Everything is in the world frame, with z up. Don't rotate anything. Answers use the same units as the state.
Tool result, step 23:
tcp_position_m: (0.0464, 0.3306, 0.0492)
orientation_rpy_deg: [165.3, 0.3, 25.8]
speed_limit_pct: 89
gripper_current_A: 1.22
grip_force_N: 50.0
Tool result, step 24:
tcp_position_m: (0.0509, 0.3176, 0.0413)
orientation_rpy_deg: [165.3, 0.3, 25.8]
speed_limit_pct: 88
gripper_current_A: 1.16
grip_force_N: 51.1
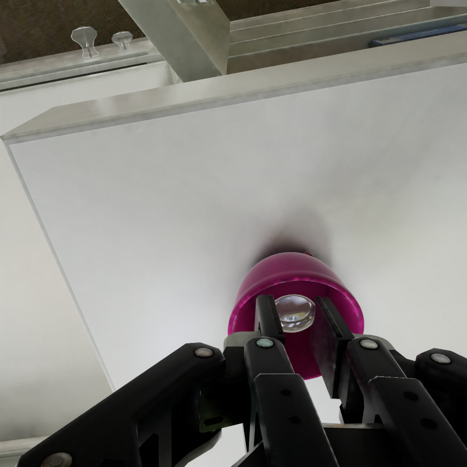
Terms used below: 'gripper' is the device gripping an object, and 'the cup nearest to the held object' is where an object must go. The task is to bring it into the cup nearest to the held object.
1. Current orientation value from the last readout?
[165.3, 0.3, 25.8]
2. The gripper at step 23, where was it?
(0.0464, 0.3306, 0.0492)
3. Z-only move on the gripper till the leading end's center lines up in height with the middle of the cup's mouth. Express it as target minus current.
(0.0000, 0.0000, -0.0042)
